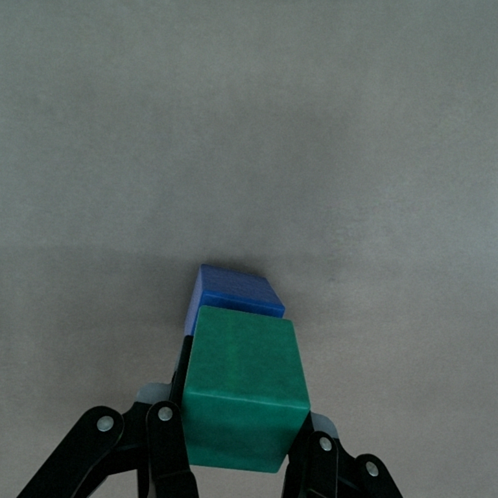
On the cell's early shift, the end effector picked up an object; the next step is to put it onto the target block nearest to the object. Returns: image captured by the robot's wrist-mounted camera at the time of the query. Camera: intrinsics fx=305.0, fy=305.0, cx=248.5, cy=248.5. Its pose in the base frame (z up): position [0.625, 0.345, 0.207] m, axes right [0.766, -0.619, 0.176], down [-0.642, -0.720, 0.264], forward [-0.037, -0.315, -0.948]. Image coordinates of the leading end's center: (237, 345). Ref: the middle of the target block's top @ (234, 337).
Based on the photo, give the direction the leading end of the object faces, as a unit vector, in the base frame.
[0.25, 0.07, -0.96]
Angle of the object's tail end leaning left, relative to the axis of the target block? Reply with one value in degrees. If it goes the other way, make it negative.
11
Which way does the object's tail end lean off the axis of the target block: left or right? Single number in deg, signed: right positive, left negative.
-11
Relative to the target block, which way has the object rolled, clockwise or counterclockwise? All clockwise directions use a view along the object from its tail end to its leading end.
counterclockwise
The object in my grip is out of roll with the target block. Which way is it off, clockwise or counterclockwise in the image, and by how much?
Counterclockwise, by 5°.
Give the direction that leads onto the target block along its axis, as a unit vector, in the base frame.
[0.00, 0.00, -1.00]
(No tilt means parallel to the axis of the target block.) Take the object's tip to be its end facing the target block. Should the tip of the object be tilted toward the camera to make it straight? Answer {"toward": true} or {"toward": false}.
{"toward": false}
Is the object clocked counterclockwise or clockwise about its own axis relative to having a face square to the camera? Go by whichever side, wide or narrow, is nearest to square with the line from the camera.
clockwise
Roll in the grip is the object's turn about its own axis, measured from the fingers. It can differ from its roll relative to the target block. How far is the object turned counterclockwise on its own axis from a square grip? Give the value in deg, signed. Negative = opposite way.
6
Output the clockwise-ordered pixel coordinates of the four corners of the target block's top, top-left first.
(203, 291), (286, 307), (262, 377), (182, 366)
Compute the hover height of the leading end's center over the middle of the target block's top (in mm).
9.1 mm
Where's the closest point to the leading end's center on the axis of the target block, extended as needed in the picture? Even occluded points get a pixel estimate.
(237, 346)
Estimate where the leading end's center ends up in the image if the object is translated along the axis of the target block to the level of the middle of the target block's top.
(235, 336)
